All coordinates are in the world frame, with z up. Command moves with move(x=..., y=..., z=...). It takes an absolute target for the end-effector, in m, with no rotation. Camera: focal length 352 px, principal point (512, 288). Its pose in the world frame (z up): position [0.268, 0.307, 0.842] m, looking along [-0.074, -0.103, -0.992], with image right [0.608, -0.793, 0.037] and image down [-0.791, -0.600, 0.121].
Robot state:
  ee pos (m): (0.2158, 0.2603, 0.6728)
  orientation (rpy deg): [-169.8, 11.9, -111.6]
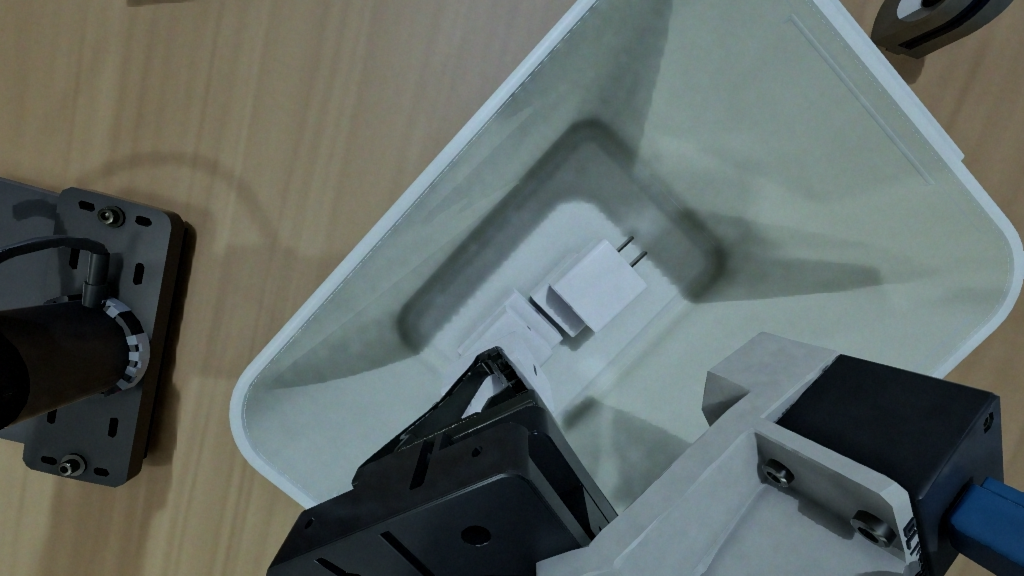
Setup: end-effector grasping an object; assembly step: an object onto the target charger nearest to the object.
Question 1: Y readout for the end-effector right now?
0.2603 m

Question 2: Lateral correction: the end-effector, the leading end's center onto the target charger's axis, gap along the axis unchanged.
move(x=0.2196, y=0.2579, z=0.6728)
